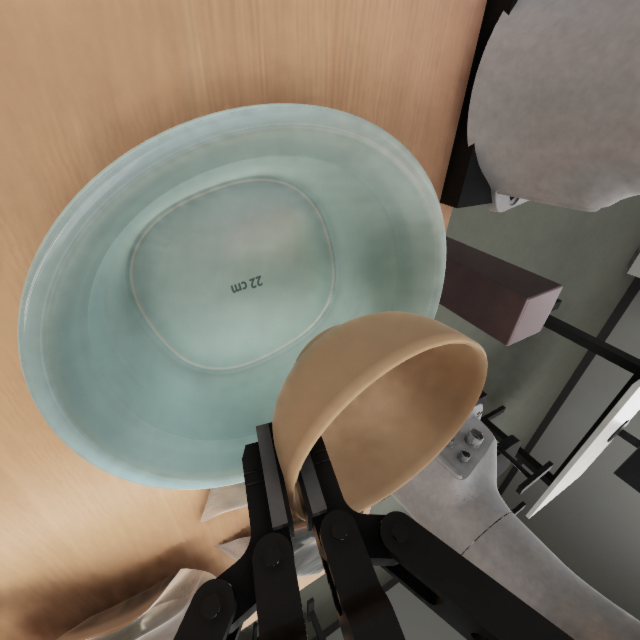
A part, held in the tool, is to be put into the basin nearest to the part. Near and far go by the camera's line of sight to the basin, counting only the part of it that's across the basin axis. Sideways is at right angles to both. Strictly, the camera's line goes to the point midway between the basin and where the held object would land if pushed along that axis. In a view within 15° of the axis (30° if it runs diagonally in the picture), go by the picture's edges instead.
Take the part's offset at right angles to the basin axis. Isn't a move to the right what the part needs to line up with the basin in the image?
No
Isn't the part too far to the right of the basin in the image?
Yes
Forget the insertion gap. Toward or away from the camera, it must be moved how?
Toward the camera
